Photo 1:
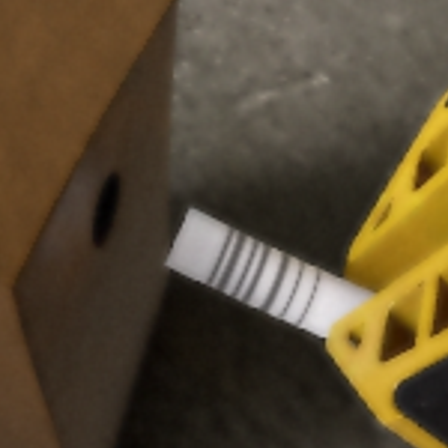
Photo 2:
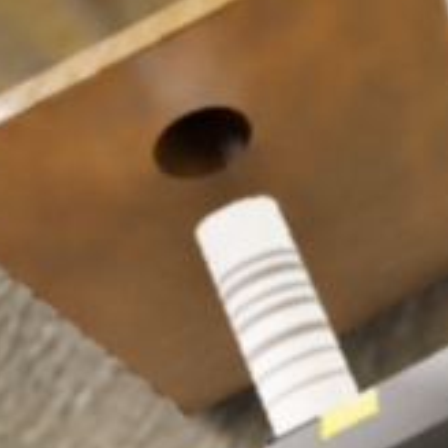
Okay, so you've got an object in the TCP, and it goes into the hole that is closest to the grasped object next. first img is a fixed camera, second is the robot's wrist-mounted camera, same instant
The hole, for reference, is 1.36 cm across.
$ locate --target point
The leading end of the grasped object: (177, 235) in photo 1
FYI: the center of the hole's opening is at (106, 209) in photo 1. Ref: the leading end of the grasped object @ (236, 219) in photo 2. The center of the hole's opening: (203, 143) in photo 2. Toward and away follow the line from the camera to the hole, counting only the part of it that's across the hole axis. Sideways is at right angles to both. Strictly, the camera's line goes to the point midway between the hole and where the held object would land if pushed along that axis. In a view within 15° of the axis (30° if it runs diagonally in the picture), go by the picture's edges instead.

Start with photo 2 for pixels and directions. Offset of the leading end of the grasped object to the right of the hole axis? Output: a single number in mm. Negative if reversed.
0.1
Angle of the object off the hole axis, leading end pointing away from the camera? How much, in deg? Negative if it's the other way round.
-14
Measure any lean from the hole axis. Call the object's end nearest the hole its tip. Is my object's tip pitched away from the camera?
No.
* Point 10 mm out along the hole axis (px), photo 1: (161, 227)
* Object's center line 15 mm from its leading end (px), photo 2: (280, 324)
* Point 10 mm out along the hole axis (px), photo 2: (227, 198)
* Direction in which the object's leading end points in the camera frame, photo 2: [-0.42, -0.84, 0.35]
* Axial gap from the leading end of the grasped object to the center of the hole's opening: 13.0 mm
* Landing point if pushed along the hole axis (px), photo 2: (205, 147)
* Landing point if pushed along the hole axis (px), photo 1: (106, 213)
